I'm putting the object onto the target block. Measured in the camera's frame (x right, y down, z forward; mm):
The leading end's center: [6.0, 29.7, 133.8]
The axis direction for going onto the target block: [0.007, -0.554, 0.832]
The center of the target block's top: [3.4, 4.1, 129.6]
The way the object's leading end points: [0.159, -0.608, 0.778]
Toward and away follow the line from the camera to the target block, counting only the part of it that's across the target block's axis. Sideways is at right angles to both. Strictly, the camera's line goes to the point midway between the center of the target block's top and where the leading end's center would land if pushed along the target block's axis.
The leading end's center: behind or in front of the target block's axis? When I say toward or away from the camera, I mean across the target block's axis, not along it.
behind
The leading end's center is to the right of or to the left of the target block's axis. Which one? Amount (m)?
right, 0.0015 m
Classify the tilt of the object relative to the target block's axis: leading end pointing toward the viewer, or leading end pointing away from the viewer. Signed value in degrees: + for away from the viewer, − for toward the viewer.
-4
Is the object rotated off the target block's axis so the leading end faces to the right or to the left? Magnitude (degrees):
right, 9°
